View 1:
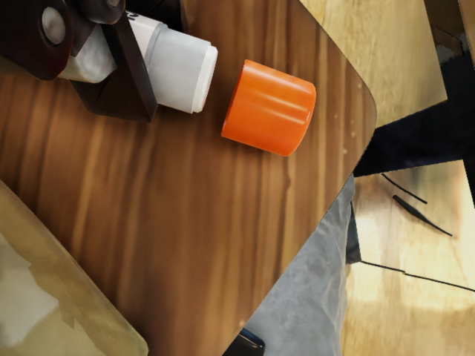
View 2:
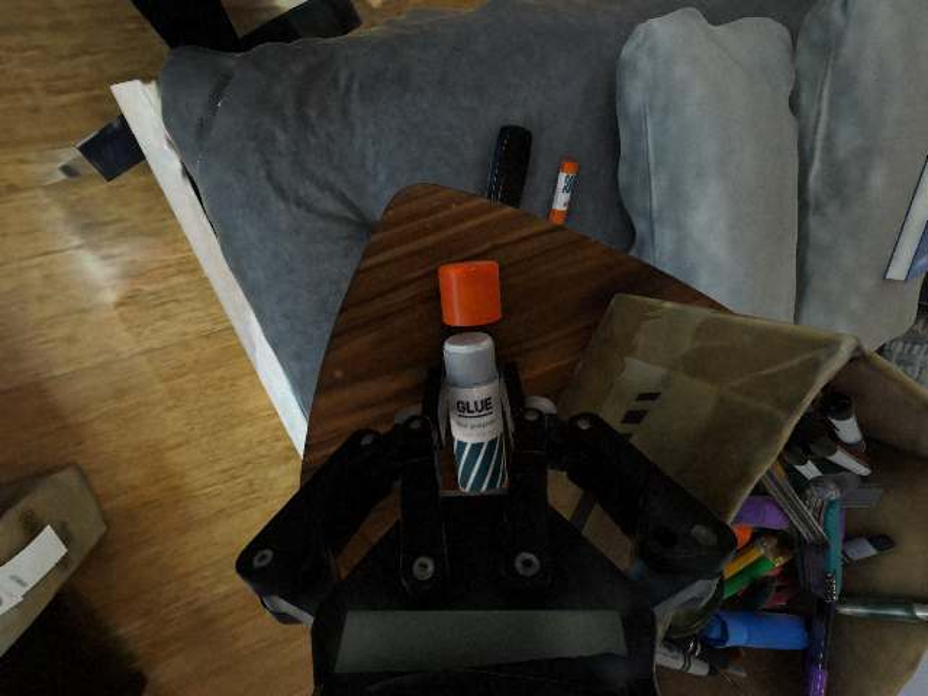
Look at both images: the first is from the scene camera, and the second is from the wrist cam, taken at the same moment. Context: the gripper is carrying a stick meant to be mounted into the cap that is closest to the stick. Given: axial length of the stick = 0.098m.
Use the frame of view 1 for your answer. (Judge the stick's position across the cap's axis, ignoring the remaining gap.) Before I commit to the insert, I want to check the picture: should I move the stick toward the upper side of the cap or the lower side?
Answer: Move it toward the lower side in the picture.
